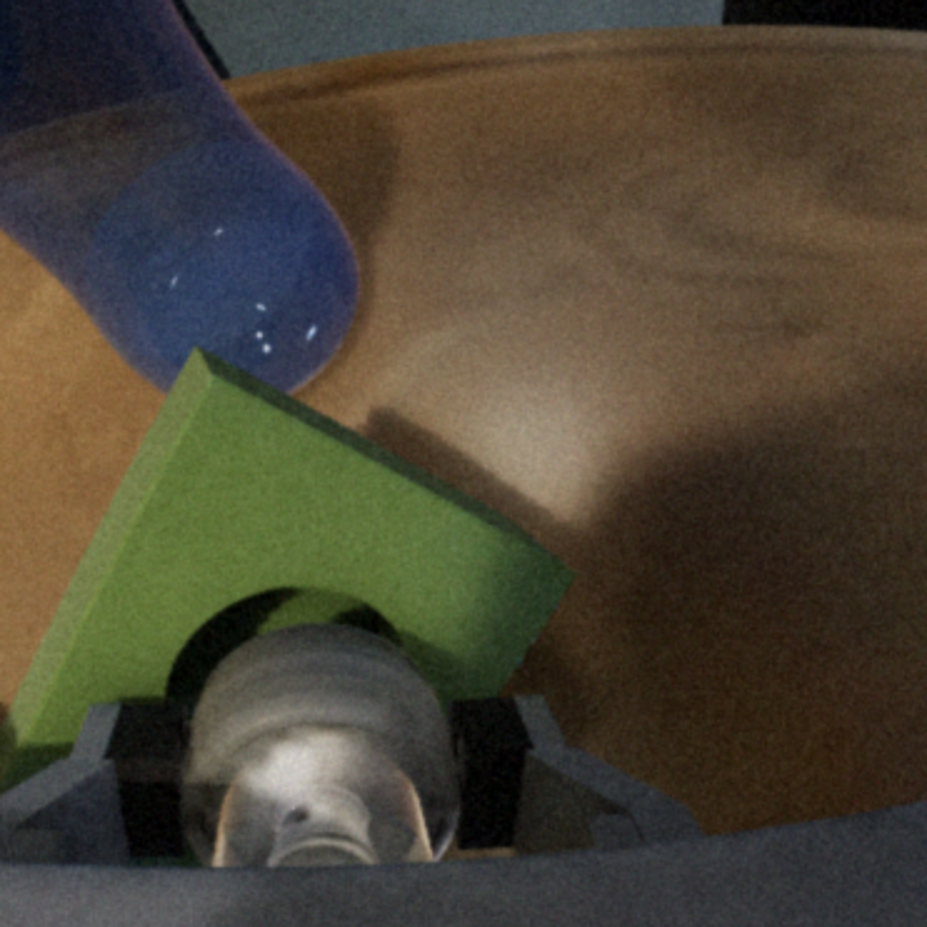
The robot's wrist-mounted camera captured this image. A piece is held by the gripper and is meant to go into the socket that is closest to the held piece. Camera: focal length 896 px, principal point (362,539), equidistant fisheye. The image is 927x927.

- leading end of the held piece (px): (317,731)
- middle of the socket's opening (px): (291,704)
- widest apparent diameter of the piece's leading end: 246 px
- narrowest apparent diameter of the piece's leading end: 206 px
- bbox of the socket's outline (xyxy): [163, 586, 413, 805]
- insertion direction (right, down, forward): [-0.25, -0.35, 0.90]
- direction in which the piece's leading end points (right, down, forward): [-0.06, -0.35, 0.93]
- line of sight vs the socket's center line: 33°
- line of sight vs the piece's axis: 33°
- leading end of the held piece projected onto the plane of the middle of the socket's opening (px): (310,713)
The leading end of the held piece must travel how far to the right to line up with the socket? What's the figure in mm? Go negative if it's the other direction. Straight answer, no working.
-2.4
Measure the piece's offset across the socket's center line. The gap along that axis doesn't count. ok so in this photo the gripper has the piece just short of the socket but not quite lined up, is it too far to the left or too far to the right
too far to the right
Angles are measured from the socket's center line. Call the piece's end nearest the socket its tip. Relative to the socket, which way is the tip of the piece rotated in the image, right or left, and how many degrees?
Right, 11 degrees
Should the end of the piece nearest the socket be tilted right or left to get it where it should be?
left
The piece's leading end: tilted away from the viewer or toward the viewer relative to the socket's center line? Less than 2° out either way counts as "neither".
away
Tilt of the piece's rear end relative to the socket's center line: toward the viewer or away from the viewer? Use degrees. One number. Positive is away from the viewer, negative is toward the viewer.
-4
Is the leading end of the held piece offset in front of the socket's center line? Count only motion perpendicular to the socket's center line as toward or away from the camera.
no
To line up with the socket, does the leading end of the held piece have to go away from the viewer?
no
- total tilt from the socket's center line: 11°
